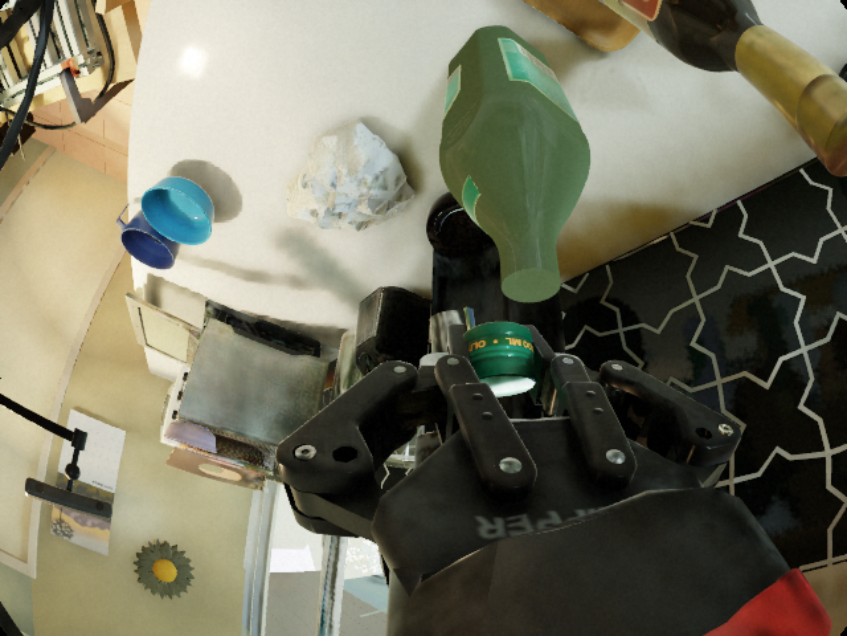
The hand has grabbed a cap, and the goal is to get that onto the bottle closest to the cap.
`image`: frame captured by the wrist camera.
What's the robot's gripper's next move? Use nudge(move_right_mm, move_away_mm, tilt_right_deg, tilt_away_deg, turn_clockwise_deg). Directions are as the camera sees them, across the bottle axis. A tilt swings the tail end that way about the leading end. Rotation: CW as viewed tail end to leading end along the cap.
nudge(15.9, -16.0, -4, -2, 0)
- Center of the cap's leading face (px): (496, 336)
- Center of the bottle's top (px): (531, 286)
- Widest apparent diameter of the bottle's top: 60 px
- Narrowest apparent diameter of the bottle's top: 34 px
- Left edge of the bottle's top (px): (500, 288)
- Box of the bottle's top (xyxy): [500, 268, 560, 302]
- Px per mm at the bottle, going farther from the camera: 1.4
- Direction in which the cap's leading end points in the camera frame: [0.02, -0.88, 0.47]
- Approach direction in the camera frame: [0.09, -0.87, 0.48]
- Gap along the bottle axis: 14.5 mm
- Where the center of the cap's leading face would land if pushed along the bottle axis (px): (496, 308)
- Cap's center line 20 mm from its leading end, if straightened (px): (496, 379)
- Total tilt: 4.1°
